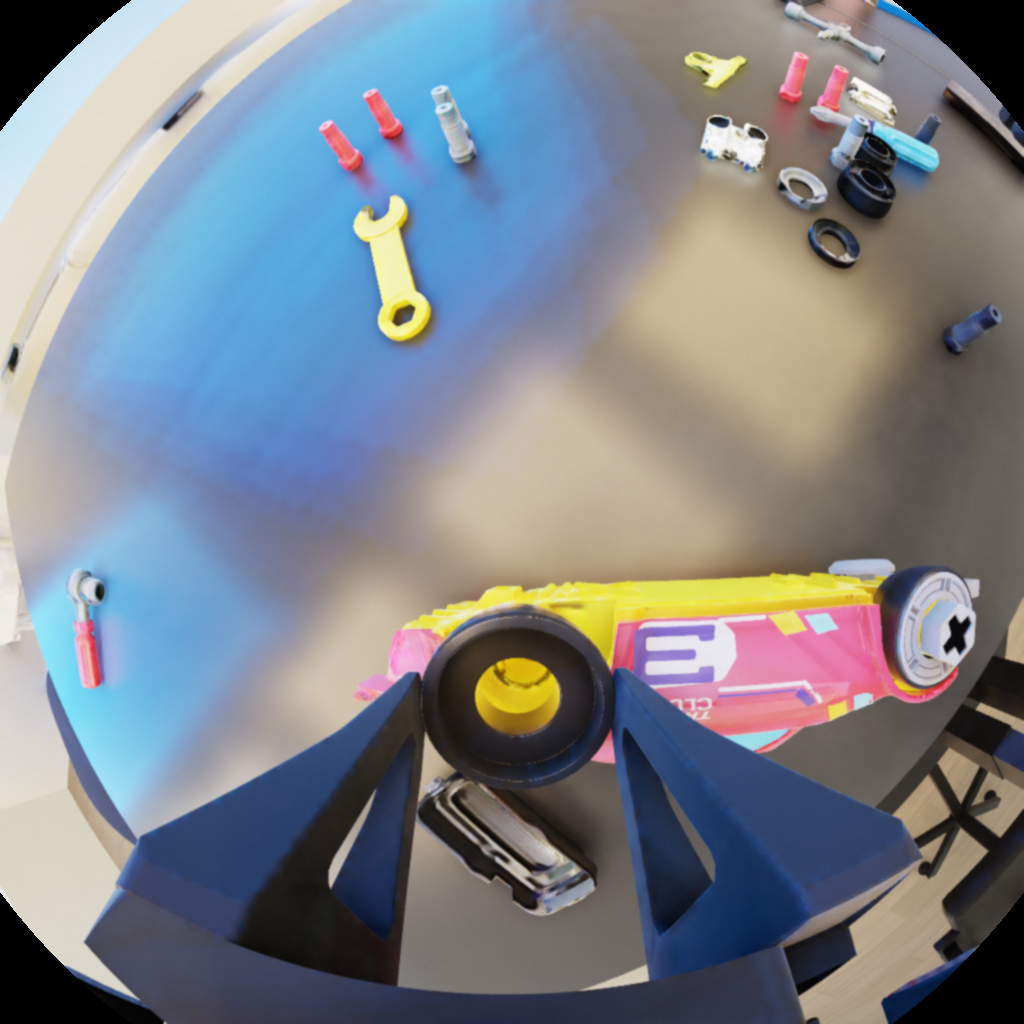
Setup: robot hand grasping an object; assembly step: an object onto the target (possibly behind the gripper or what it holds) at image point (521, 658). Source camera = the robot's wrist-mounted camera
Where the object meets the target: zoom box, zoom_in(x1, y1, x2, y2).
zoom_in(400, 560, 630, 790)
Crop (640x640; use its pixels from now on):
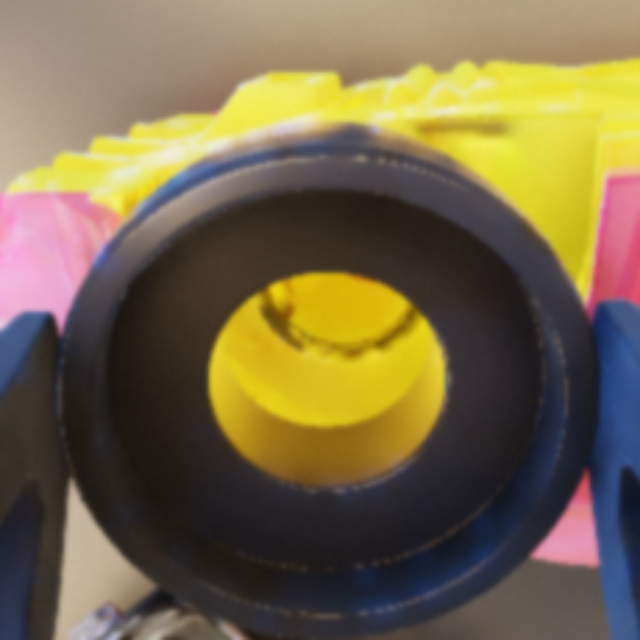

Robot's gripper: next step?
Tilt the object's tail end 11° to the left, pivoting on its leading end. Shift the object 5 mm toward the top of the picture. Then slide it straight on.

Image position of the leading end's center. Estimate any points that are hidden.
(326, 330)

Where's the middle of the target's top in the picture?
(338, 274)

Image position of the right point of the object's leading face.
(542, 324)

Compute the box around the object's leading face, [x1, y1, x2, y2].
[109, 118, 542, 520]

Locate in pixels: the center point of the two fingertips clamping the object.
(326, 365)

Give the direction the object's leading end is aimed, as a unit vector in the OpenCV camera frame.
[0.01, 0.05, 1.00]

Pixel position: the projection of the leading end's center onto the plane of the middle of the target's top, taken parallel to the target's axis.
(334, 317)

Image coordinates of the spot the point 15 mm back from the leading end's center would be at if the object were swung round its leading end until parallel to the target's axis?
(294, 378)

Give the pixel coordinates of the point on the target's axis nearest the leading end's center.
(329, 286)
